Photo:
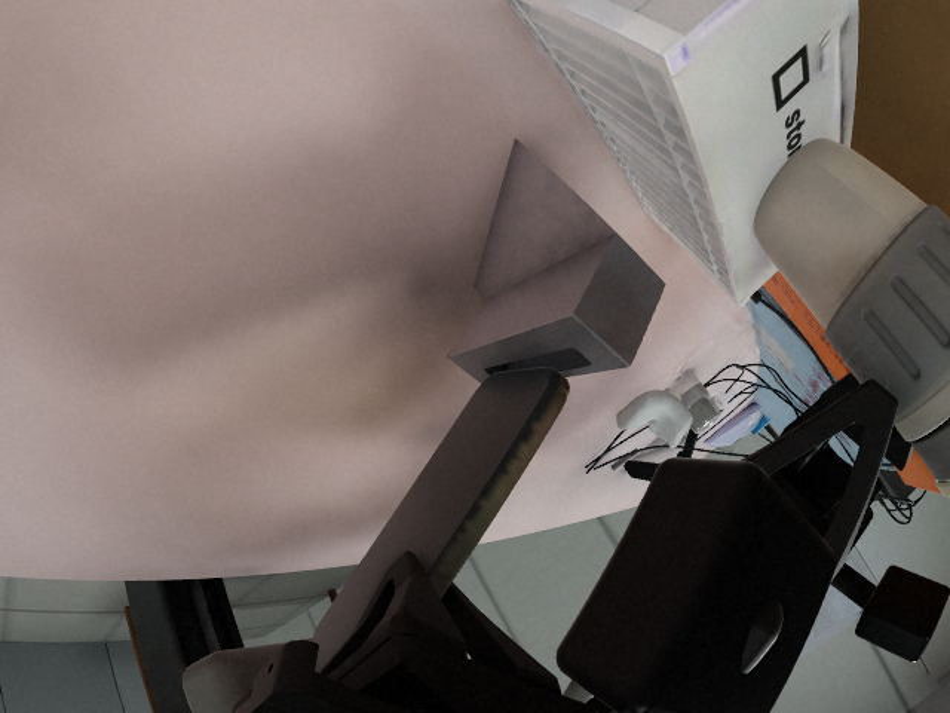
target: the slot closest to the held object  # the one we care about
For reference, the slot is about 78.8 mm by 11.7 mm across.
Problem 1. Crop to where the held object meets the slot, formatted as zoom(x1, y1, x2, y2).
zoom(340, 290, 700, 650)
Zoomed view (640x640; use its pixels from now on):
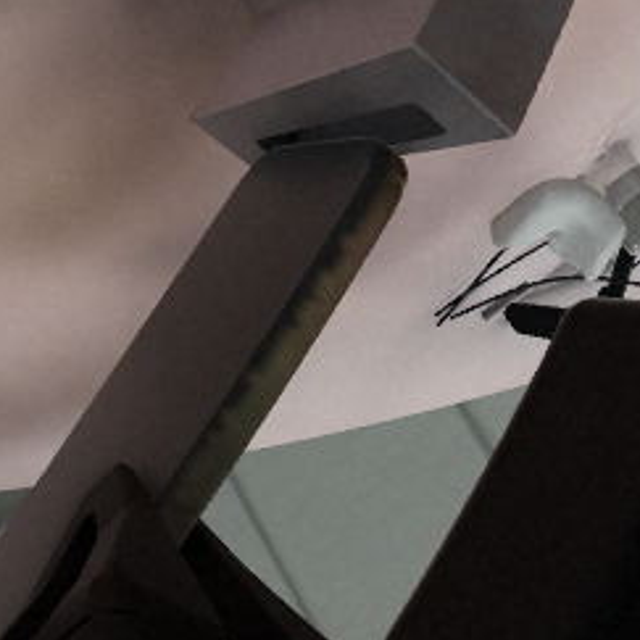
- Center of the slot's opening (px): (338, 138)
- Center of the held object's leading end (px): (333, 149)
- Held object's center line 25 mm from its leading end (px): (281, 232)
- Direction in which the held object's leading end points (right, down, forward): [0.54, -0.80, 0.27]
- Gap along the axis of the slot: 3.1 mm
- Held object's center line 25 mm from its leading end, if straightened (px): (285, 232)
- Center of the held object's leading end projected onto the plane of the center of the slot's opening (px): (339, 139)
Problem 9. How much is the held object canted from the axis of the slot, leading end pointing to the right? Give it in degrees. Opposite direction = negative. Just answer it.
2
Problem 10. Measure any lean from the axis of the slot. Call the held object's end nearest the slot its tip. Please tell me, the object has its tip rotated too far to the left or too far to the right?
Too far to the right.
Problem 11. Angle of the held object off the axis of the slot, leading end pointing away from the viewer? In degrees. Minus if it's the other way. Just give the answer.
-5
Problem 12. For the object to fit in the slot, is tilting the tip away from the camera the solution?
Yes
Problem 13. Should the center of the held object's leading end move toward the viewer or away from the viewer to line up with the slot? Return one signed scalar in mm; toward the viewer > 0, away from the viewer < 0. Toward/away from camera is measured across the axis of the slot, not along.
0.6
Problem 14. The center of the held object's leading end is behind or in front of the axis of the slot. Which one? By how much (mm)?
0.6 mm behind
